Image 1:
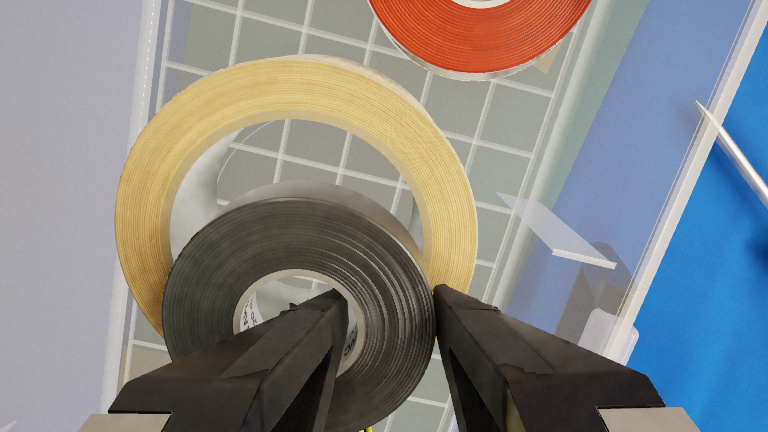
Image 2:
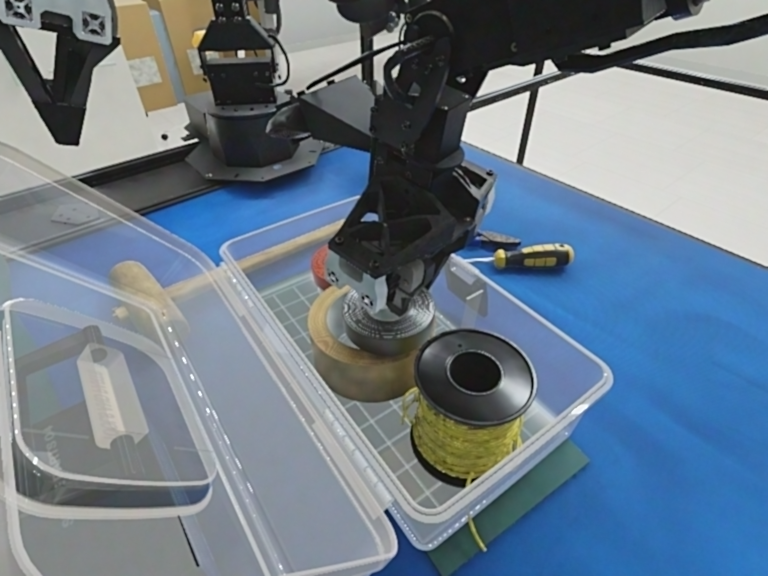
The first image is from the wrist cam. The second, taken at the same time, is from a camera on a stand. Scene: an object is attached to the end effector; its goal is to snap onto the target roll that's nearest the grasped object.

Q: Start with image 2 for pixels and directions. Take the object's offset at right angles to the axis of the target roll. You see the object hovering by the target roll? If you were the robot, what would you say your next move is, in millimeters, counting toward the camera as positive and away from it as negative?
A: -9.3 mm

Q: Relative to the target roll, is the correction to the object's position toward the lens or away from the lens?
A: Away from the lens

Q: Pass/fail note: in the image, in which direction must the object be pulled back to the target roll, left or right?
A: Left

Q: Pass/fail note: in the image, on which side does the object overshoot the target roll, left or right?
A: Right
